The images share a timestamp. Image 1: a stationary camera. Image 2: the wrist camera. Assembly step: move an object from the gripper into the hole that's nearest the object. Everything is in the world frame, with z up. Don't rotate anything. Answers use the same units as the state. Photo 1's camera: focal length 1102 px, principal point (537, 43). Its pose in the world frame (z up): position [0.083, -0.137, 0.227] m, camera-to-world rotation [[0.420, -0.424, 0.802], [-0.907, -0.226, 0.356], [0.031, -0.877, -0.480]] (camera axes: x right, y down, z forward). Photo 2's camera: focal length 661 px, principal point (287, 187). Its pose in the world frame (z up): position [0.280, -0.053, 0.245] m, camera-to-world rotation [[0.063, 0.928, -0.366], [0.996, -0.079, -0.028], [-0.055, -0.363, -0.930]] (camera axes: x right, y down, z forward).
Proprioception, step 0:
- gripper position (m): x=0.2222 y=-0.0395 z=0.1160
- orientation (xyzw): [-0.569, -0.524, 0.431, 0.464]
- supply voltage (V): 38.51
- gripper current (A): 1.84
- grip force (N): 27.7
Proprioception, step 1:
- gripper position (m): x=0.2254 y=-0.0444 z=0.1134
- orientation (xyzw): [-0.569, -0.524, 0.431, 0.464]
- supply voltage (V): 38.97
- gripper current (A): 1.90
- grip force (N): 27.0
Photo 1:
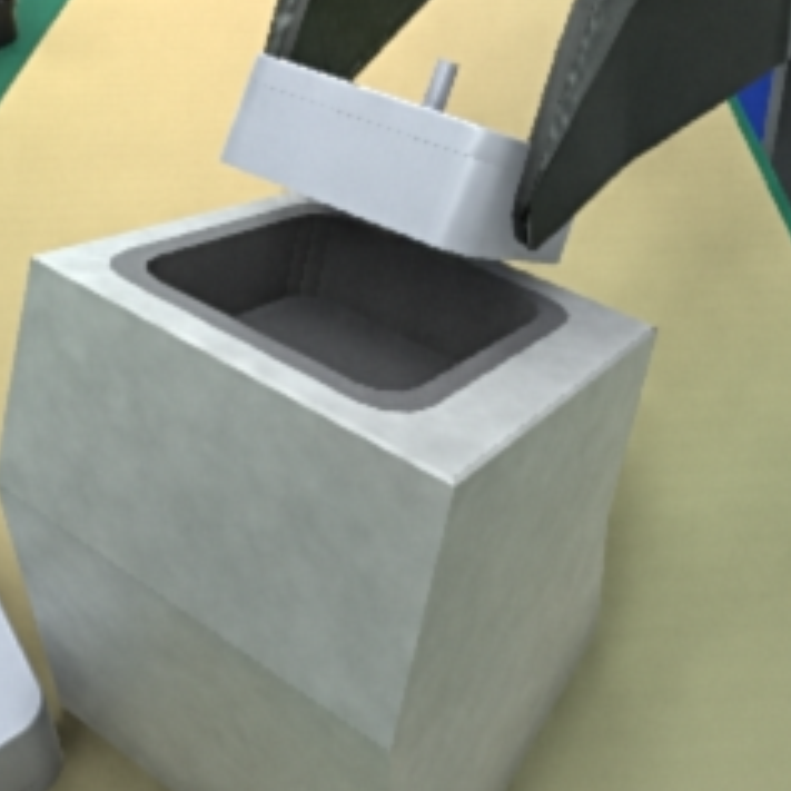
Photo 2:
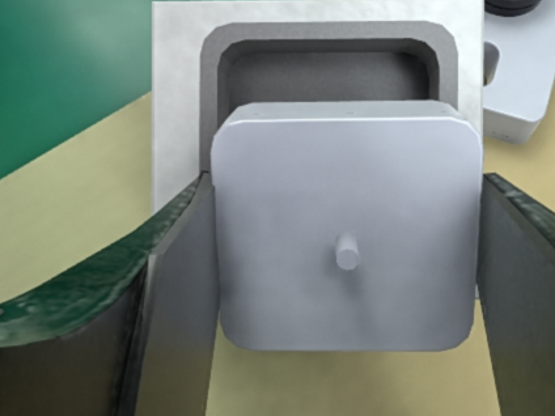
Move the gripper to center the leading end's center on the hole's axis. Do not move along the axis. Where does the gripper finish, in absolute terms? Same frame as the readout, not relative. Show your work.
Now at x=0.2254 y=-0.0444 z=0.1134
Move by x=-0.0154 y=-0.0027 z=0.0060
x: 0.2254 - 0.0154 = 0.2100
y: -0.0444 - 0.0027 = -0.0471
z: 0.1134 + 0.0060 = 0.1194
So: x=0.2100 y=-0.0471 z=0.1194
